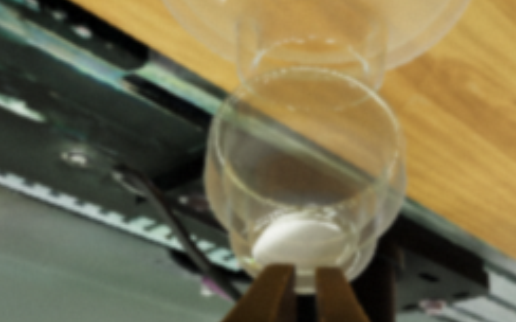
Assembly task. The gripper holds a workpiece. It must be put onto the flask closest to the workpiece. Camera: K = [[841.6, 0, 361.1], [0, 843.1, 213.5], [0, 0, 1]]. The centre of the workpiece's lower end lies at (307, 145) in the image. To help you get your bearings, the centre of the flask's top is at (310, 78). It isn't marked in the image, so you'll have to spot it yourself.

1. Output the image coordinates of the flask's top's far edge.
(309, 115)
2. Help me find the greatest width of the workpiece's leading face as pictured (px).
196 px
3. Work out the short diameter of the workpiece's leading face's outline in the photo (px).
152 px
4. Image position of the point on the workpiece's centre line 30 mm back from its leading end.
(302, 253)
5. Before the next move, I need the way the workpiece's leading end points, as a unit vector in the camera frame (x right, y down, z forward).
[-0.02, -0.69, 0.72]
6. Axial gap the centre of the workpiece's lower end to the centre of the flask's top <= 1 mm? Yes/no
No
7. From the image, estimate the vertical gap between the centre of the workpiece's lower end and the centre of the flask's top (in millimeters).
15.1 mm
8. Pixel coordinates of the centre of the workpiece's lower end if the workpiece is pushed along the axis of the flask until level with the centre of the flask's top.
(310, 80)
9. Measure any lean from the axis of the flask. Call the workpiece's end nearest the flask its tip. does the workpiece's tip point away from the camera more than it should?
yes
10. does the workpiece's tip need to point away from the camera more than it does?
no
